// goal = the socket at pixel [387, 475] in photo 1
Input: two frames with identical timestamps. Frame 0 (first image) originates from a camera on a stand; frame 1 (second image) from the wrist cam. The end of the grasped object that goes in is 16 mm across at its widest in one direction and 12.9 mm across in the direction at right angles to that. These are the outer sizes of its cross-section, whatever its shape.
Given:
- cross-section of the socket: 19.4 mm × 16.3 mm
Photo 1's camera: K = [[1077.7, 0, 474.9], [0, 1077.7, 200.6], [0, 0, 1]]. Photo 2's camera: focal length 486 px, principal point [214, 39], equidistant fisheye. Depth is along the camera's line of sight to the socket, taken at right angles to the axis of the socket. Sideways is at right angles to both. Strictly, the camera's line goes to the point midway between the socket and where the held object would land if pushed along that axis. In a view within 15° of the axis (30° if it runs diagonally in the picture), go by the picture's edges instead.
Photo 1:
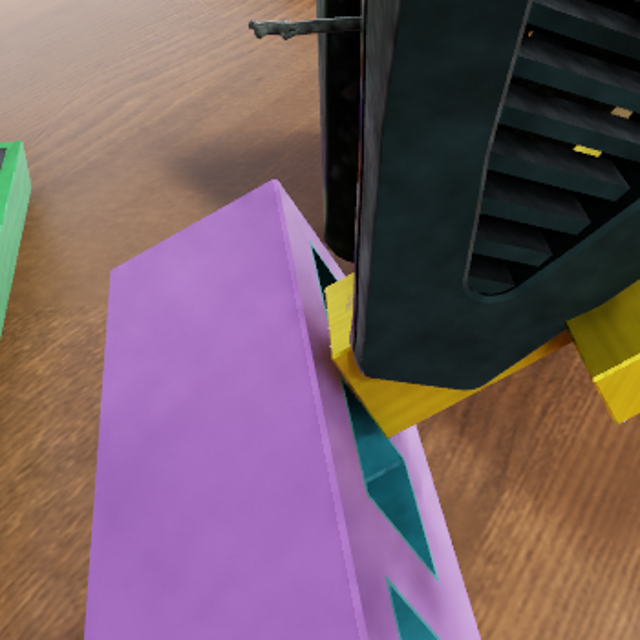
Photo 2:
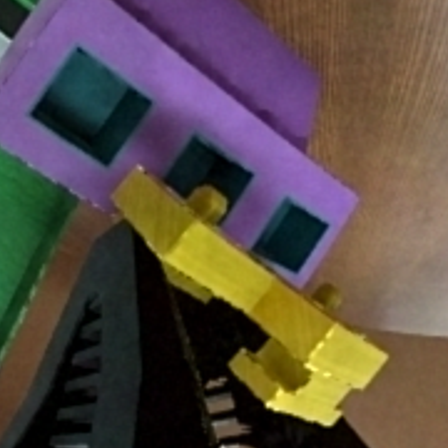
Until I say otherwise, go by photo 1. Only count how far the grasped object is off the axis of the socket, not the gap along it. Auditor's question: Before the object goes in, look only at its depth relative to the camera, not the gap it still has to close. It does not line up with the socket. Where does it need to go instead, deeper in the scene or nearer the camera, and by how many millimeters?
Deeper in the scene, 1.7 mm
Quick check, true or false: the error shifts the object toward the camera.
True
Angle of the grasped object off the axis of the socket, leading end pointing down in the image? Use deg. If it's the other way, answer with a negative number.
-1.3
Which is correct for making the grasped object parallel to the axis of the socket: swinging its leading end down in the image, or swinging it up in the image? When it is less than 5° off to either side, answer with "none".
none
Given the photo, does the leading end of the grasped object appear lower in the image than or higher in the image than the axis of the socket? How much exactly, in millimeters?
13.4 mm higher
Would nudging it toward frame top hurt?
Yes
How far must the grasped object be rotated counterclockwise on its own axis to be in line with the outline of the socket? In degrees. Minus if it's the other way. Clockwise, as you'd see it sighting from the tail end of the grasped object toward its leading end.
6.7
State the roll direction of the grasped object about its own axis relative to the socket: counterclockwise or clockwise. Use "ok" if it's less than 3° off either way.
clockwise
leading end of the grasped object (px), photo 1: [354, 361]
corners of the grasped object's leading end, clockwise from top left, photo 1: [323, 287], [374, 364], [387, 441], [330, 358]
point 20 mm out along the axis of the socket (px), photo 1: [537, 392]
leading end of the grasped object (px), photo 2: [157, 217]
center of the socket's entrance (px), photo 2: [206, 184]
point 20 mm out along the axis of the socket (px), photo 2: [252, 218]
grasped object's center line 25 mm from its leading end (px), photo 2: [214, 273]
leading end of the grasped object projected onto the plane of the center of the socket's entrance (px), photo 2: [152, 211]
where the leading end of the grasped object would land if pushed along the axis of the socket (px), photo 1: [331, 374]
